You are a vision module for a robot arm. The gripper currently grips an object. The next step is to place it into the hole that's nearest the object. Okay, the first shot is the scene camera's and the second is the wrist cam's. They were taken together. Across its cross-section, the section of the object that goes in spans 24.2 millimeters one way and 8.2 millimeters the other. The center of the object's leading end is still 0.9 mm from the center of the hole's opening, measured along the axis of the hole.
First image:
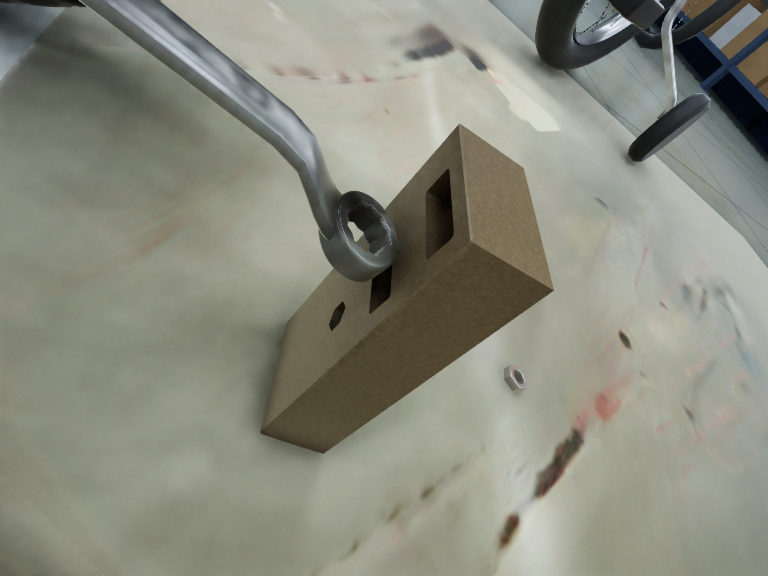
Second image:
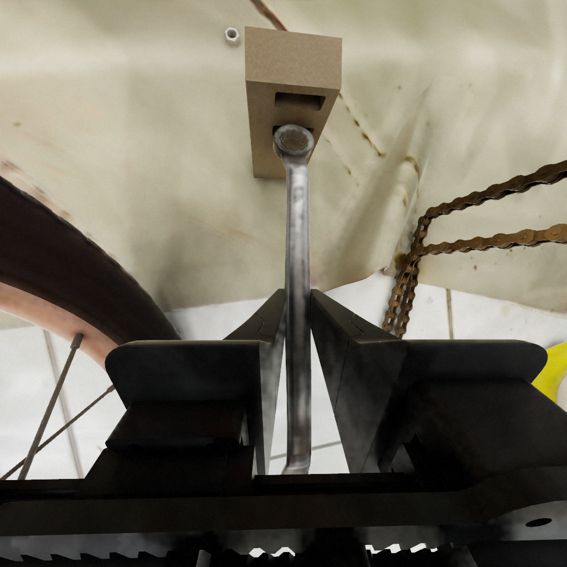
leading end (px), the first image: (388, 257)
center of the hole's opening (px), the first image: (382, 269)
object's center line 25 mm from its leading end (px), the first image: (308, 199)
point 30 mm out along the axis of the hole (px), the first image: (276, 215)
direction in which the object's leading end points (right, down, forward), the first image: [0.74, 0.50, 0.45]
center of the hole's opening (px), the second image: (292, 132)
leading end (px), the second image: (292, 128)
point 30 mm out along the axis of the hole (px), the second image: (292, 181)
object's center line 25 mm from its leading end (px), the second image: (292, 168)
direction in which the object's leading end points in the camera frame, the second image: [0.00, -1.00, 0.08]
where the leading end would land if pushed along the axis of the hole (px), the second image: (292, 127)
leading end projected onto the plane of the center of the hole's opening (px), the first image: (391, 258)
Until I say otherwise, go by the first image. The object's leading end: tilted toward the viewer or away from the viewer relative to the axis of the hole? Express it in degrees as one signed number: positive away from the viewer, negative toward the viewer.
4.4
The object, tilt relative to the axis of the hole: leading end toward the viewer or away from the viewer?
away
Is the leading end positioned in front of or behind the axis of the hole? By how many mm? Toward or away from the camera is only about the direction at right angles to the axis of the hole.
in front, 2 mm
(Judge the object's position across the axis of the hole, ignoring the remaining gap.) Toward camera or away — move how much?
2 mm away from the camera.
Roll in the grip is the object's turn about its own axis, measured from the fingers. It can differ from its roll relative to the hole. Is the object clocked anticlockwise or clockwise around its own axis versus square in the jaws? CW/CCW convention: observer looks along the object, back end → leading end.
clockwise
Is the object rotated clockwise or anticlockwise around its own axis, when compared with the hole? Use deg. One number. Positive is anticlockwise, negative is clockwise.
-0.9
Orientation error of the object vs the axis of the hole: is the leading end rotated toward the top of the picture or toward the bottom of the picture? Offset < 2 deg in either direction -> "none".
down
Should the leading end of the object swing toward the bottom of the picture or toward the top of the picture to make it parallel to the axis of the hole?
up
